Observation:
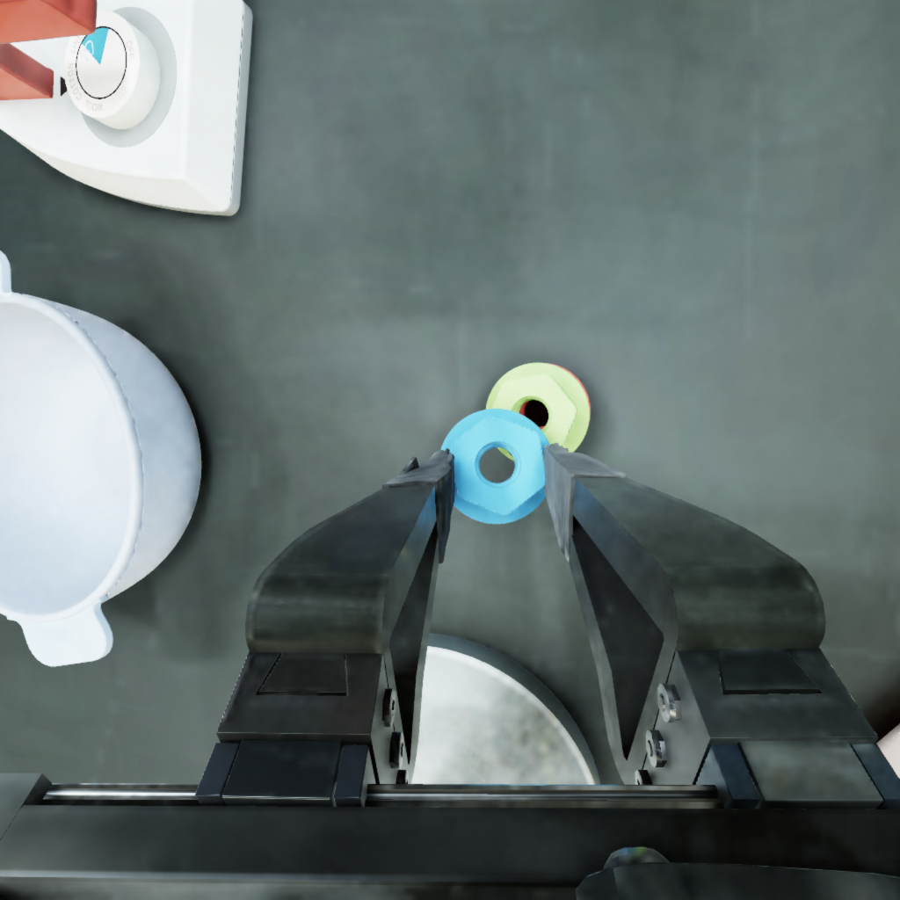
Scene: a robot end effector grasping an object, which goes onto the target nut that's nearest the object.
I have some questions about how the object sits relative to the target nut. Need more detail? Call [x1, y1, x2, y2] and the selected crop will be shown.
[370, 340, 640, 610]
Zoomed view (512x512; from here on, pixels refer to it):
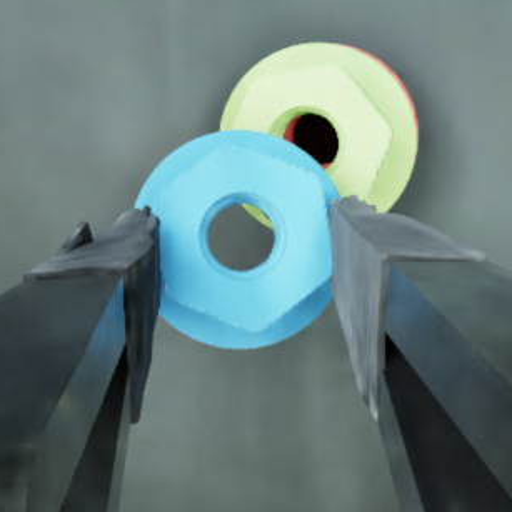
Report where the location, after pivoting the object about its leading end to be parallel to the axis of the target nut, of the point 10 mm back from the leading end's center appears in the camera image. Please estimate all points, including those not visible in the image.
[224, 247]
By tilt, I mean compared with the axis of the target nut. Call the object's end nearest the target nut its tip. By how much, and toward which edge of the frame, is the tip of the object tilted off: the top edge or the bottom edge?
10° toward the bottom edge
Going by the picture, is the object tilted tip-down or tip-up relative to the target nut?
tip-down
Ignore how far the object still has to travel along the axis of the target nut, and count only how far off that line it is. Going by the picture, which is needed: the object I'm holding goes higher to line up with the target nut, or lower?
higher
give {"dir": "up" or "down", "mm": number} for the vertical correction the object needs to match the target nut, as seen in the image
{"dir": "up", "mm": 14.4}
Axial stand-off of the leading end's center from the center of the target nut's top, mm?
Can't tell exactly from nearly end-on: about 4 to 22 mm. A side view would settle it.
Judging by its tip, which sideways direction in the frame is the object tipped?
Left
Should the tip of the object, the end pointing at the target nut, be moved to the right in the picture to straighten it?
Yes
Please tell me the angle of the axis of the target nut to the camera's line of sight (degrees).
9°
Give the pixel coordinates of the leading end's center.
[238, 238]
